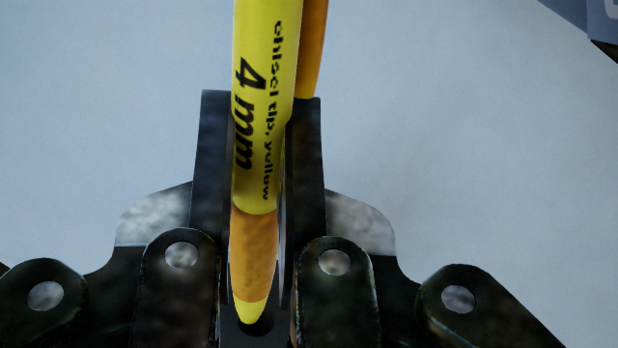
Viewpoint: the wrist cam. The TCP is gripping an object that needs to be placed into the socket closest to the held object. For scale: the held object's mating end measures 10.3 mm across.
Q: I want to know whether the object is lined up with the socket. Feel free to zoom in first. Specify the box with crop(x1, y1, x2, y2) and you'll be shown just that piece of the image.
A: crop(170, 218, 300, 348)
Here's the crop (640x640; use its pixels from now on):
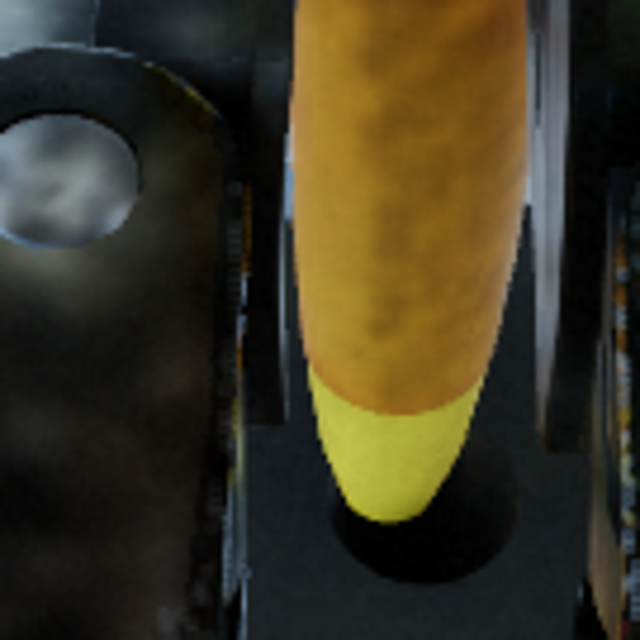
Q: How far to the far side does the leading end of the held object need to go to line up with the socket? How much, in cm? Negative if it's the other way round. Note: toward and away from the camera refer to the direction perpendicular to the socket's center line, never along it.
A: 0.45
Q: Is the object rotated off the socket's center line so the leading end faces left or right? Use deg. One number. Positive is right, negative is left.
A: 0
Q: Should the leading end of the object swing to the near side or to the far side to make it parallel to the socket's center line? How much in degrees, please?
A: Far side, 1°
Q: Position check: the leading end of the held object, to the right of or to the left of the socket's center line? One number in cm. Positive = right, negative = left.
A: -0.20
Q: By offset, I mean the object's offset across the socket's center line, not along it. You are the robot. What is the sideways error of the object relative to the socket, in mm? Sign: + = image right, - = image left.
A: -2.0 mm
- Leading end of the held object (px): [388, 484]
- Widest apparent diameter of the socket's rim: 195 px
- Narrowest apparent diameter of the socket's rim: 172 px
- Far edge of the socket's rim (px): [428, 411]
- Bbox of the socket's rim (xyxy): [326, 411, 521, 584]
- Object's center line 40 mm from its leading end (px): [415, 30]
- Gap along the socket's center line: 0.88 cm
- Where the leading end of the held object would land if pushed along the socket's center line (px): [384, 565]
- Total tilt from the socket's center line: 1°
